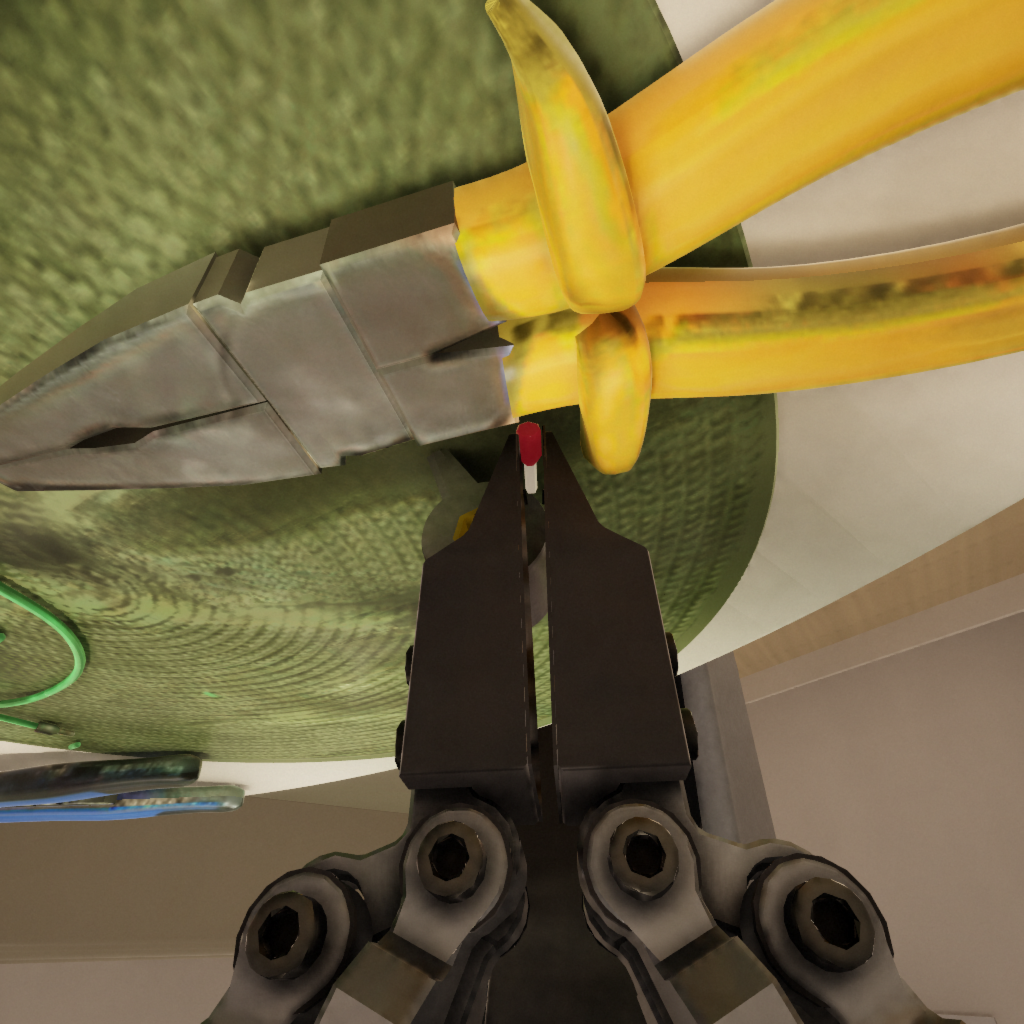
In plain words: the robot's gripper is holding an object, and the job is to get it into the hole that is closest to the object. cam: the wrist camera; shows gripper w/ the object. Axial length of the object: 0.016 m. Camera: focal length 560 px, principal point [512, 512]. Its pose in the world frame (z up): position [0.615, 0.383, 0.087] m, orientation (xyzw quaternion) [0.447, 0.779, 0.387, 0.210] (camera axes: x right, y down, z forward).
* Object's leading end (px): [531, 490]
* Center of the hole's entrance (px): [484, 530]
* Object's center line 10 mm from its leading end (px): [529, 452]
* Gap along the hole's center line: 1 mm
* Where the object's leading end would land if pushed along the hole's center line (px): [532, 495]
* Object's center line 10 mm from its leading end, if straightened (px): [525, 455]
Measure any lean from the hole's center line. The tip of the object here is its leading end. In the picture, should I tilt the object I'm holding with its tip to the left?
No
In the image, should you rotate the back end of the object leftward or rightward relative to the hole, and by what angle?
Leftward, 5°
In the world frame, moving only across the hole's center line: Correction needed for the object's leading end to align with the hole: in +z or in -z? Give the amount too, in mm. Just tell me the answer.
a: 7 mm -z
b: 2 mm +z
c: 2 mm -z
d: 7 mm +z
d
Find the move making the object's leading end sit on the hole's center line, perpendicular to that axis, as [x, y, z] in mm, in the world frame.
[5.8, -7.3, 7.2]
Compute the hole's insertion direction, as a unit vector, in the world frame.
[0.78, 0.62, 0.00]
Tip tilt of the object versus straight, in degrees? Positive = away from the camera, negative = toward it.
-3°
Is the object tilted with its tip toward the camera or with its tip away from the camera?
It's tilted 3° with its tip toward the camera.
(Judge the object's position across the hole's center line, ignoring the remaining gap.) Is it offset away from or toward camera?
Away
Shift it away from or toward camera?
Toward
